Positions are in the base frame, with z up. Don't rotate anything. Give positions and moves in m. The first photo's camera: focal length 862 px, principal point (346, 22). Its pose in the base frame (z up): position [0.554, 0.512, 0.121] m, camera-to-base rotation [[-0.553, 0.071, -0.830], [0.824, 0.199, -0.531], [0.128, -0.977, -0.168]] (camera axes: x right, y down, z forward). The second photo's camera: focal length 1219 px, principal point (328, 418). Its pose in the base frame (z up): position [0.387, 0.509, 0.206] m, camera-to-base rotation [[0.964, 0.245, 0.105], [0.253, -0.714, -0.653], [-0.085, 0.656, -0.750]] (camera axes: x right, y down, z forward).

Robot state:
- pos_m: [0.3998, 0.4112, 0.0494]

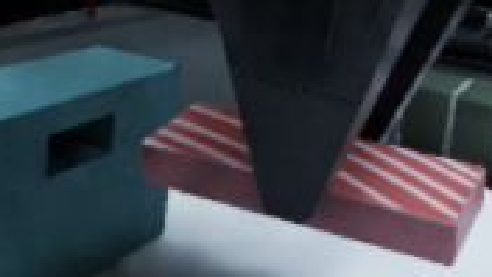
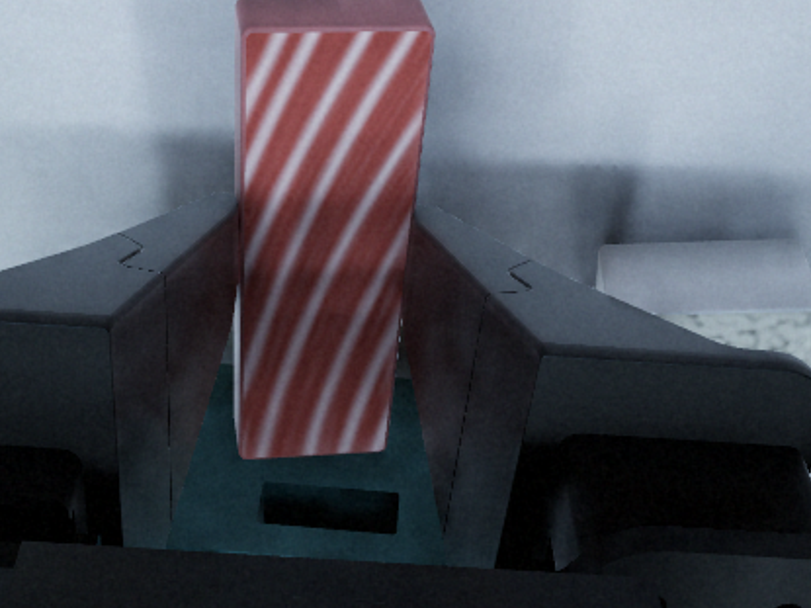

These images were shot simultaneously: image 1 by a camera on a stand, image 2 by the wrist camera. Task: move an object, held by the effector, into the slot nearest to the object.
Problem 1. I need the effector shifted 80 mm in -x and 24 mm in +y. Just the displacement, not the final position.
[-0.0800, 0.0240, 0.0000]
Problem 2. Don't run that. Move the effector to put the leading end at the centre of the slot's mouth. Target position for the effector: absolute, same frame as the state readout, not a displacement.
[0.4082, 0.3900, 0.0437]
